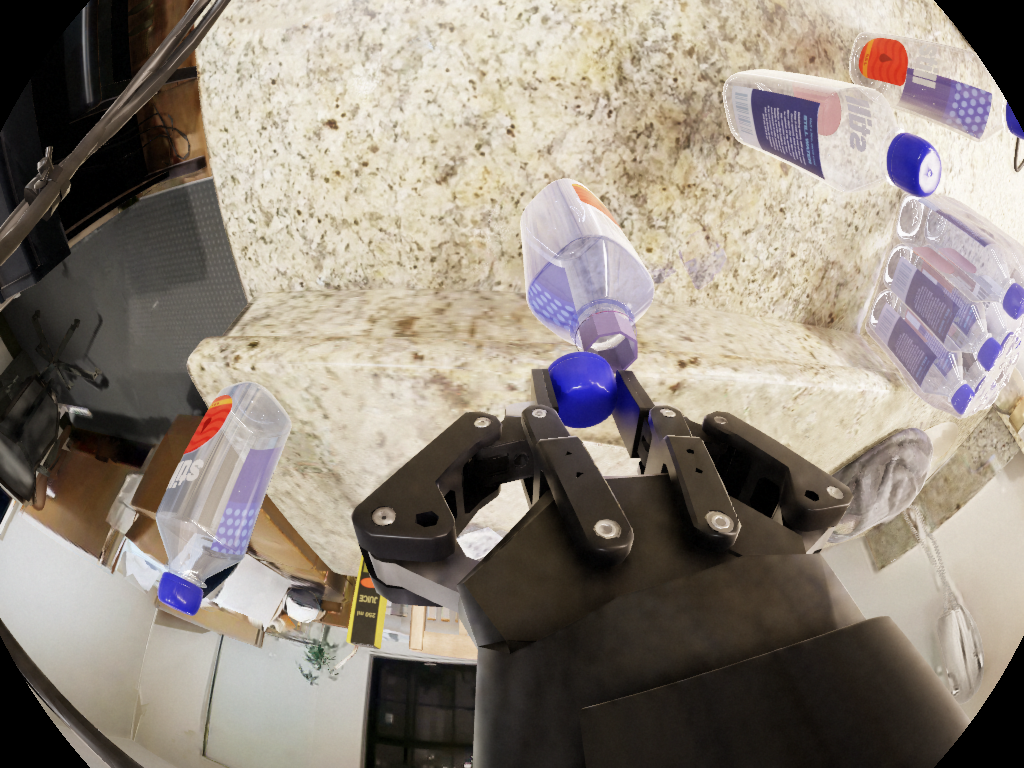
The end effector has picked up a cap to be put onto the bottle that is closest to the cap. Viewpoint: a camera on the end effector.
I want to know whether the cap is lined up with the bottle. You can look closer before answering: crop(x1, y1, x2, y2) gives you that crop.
crop(490, 260, 690, 460)
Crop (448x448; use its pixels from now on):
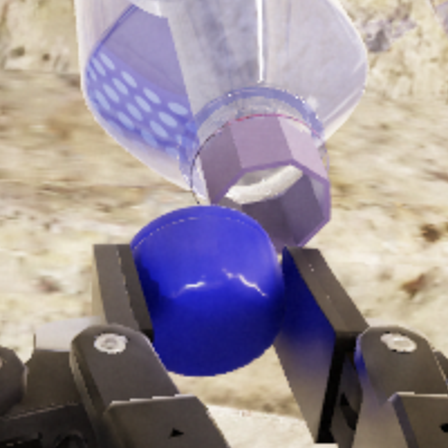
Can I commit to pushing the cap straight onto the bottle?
No. Shift the cap 17.3 mm right and 3.6 mm closer to the camera. Then slide it straight on.
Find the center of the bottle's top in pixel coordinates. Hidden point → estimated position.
[271, 211]
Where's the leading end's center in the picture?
[196, 260]
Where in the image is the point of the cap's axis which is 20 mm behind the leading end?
[210, 333]
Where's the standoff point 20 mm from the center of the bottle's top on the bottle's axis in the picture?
[292, 280]
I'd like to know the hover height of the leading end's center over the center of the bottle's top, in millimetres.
4.9 mm
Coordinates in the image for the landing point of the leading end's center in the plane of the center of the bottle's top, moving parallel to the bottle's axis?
[193, 244]
